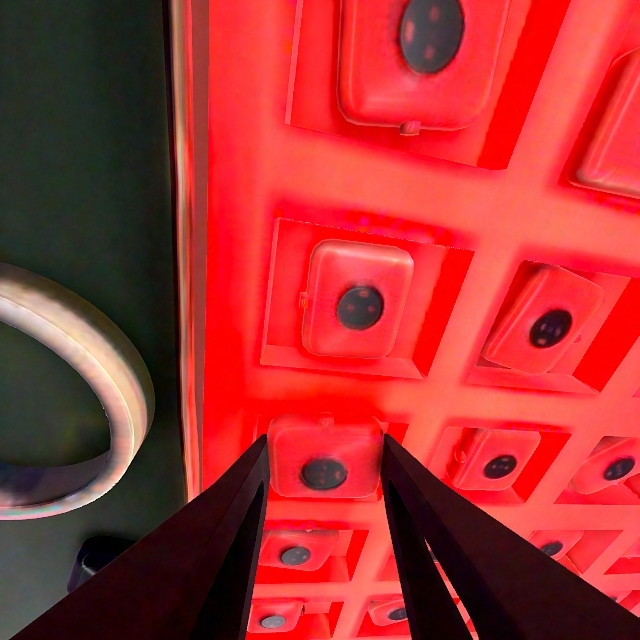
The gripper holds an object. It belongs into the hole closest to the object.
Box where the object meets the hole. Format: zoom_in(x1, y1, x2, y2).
zoom_in(200, 240, 550, 590)
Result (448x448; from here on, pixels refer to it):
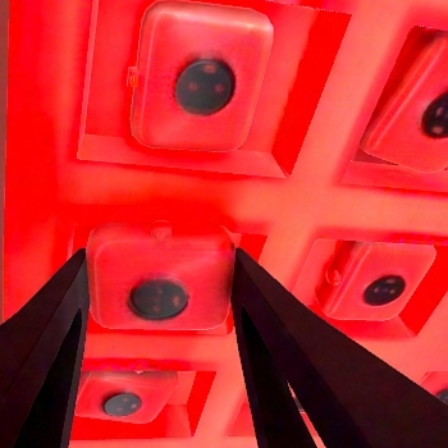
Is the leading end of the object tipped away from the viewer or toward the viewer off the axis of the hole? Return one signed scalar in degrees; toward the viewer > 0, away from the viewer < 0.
-3
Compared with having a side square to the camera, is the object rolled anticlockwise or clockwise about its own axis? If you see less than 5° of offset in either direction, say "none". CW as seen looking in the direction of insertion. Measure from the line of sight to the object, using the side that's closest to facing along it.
none
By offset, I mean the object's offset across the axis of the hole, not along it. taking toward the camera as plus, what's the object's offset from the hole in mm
+14 mm
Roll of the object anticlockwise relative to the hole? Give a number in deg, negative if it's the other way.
9
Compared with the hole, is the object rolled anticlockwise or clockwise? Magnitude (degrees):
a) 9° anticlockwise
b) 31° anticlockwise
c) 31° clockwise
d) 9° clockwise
a
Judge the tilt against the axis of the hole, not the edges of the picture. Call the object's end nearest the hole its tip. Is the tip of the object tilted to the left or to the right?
The tip is tilted to the right.
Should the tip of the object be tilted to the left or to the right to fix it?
The tip should be tilted to the left.
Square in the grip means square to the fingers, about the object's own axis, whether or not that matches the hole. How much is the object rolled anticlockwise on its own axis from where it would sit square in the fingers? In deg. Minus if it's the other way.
-1
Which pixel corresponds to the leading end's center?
(159, 266)
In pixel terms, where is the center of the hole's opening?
(159, 285)
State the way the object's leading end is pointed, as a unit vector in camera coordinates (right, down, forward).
[0.00, -0.37, 0.93]
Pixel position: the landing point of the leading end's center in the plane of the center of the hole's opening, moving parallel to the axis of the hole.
(158, 253)
